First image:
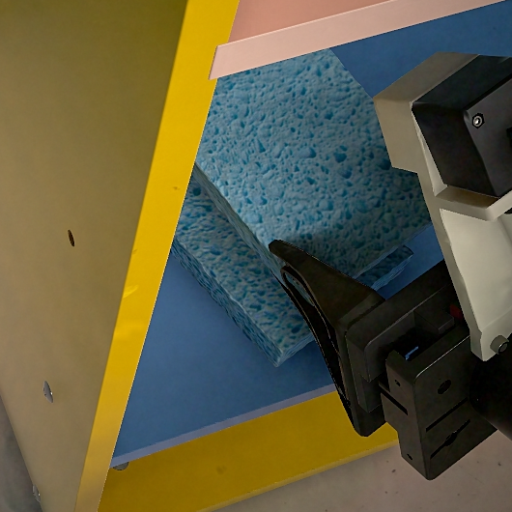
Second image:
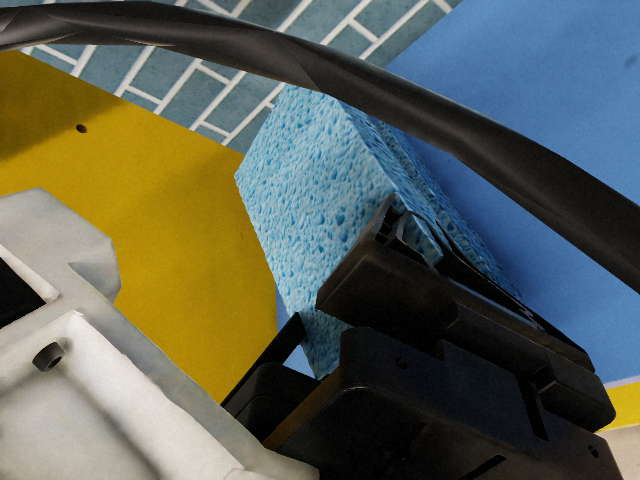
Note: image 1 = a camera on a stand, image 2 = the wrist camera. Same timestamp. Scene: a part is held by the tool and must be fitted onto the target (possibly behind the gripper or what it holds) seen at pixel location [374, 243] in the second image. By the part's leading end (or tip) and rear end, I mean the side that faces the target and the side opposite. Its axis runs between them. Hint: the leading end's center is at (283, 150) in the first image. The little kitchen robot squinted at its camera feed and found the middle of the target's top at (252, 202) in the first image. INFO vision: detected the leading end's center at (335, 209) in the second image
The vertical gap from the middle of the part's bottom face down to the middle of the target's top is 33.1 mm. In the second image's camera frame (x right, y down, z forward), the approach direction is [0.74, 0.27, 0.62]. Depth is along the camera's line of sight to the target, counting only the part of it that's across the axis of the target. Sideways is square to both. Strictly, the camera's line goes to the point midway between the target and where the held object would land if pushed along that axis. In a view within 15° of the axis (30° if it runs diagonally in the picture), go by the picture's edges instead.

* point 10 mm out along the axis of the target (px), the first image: (256, 190)
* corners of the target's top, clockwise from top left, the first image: (94, 151), (225, 67), (415, 254), (282, 355)
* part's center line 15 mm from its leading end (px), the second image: (307, 205)
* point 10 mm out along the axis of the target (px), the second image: (359, 238)
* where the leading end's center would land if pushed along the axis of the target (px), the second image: (386, 231)
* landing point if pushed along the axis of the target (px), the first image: (267, 192)

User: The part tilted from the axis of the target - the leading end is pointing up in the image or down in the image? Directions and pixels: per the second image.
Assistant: up

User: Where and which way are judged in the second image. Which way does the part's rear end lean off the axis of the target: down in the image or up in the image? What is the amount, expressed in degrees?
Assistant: down, 10.5 deg

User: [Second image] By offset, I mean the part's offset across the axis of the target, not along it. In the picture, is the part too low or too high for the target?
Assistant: It's too high in the picture.

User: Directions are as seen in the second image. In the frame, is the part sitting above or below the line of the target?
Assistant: Above

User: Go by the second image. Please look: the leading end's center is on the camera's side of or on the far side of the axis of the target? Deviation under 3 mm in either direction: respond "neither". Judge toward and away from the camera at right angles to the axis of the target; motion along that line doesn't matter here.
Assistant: camera's side

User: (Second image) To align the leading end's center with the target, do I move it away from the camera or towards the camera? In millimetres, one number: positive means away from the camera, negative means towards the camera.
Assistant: +4.3

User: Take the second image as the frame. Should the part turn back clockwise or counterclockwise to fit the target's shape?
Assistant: counterclockwise

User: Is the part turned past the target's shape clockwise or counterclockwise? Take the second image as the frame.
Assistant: clockwise

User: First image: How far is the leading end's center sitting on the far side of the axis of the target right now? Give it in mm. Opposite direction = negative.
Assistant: +7.3

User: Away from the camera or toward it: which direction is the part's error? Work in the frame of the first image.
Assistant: Away from the camera.

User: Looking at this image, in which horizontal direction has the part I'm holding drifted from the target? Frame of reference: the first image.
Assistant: To the right.

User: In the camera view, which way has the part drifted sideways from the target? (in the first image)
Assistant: To the right
